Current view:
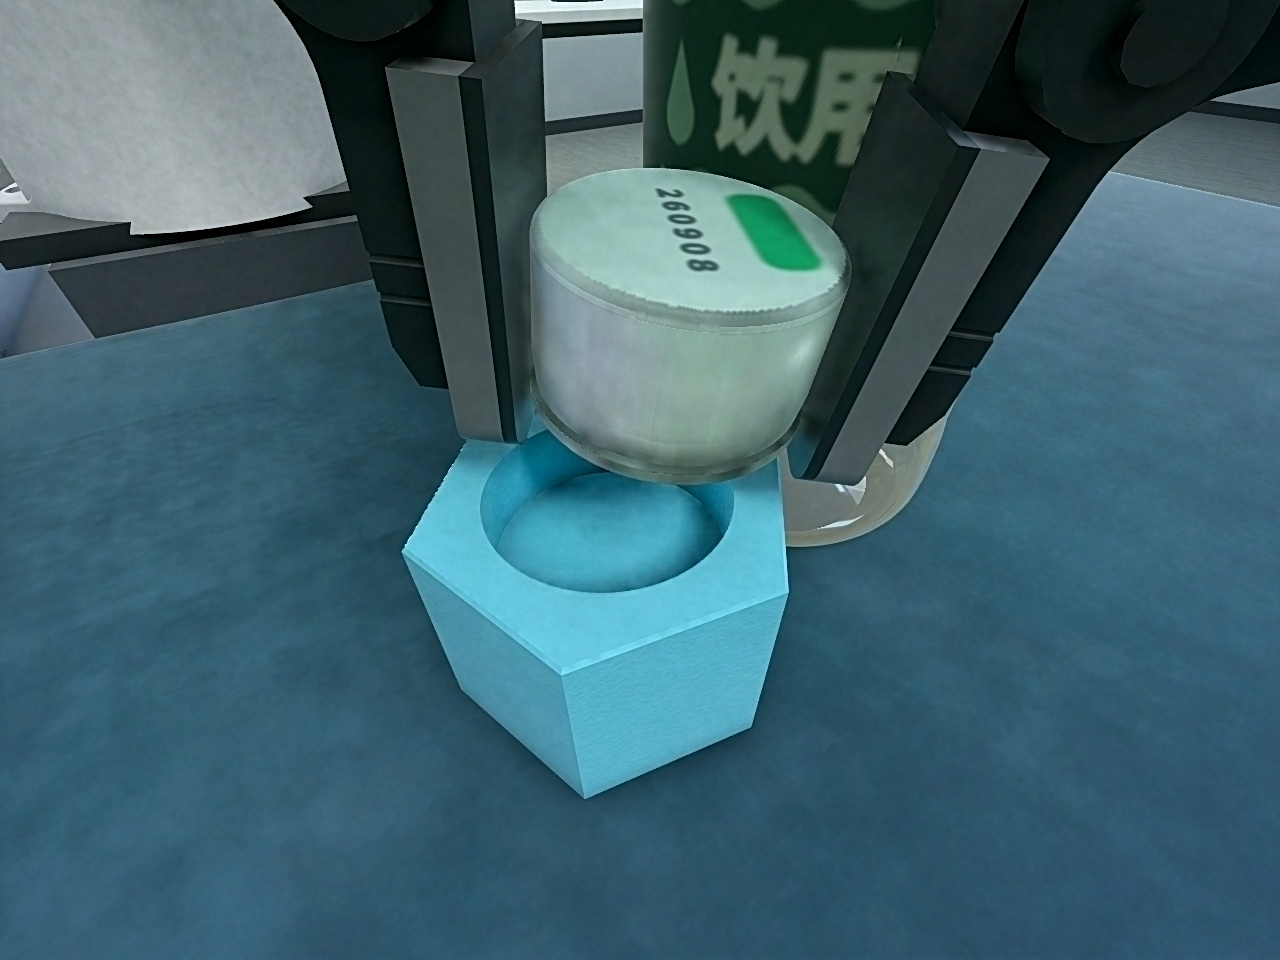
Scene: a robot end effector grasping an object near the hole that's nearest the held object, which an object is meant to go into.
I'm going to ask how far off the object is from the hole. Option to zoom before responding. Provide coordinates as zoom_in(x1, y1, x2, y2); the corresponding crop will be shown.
zoom_in(330, 110, 970, 750)
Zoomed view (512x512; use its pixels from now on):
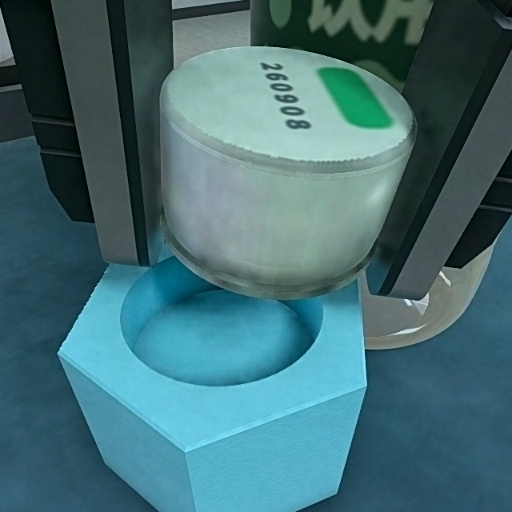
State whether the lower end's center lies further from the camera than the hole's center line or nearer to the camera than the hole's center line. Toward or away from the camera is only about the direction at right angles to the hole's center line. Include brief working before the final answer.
Lower end at [269, 220], hole at [222, 304]
Gap along the axis ≈ 16.0 mm
Pushed straight in, it lands at [266, 296]
Its miss has a component of 7.6 px further from the camera
Scale that way ≈ 3.78 px/mm
Offset = 7.6 / 3.78 = 2.0 mm
Answer: Further
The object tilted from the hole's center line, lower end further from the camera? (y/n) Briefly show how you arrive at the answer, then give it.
Lower end at [269, 220]
20 mm back along its center line: [291, 94]
If it were straight, that would be at [273, 87]
The difference has a component of 5.6 px nearer to the camera
At about 2.71 px/mm, that's 5.6 / 2.71 = 2.1 mm
Its top leans asin(2.1 / 20) = 6° that way, so its lower end points further from the camera
Answer: Yes
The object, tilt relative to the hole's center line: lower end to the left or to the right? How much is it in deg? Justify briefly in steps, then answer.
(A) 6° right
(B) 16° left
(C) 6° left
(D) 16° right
Lower end at [269, 220]
20 mm back along its center line: [291, 94]
If it were straight, that would be at [273, 87]
The difference has a component of 17.0 px to the right
At about 7.9 px/mm, that's 17.0 / 7.9 = 2.2 mm
Its top leans asin(2.2 / 20) = 6° that way, so its lower end points to the left
Answer: C
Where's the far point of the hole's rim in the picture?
[224, 245]
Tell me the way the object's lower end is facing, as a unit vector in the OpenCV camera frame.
[-0.10, 0.67, 0.74]
